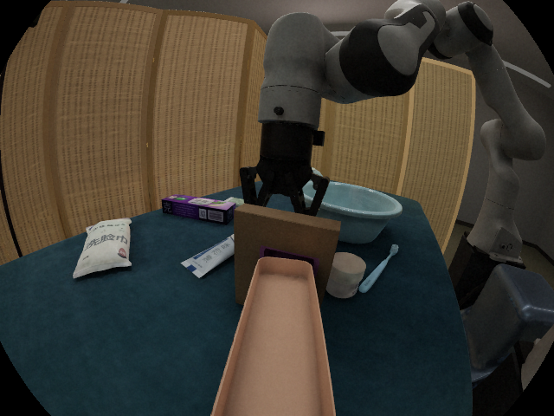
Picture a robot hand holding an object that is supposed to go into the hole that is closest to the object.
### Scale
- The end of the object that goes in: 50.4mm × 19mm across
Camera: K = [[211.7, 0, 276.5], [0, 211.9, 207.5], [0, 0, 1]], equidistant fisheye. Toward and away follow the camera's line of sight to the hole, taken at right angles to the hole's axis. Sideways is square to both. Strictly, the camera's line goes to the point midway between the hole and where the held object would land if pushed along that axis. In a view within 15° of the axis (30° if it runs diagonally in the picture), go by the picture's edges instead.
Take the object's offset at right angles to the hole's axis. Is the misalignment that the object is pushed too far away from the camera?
No
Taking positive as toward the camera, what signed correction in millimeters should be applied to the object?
-2.0 mm
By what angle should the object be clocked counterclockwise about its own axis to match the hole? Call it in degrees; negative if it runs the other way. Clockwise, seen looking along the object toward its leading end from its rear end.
-0.1
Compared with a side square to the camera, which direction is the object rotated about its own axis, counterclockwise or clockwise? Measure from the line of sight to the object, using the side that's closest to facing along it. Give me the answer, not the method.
clockwise
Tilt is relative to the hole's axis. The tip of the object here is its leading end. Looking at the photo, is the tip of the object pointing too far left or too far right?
It's pointing too far left.
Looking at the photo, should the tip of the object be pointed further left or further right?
It should be pointed further right.
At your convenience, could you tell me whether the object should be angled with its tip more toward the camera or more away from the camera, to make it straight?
Toward
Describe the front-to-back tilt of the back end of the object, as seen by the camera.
Leaning toward the camera
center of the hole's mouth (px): [287, 262]
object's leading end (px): [284, 266]
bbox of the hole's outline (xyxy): [263, 247, 314, 276]
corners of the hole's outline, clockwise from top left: [264, 247], [314, 259], [311, 276], [263, 264]
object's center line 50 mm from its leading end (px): [282, 299]
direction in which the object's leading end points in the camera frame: [0.06, -0.23, 0.97]
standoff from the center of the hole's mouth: 11.8 mm
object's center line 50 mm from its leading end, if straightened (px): [265, 300]
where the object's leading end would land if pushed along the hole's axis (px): [287, 260]
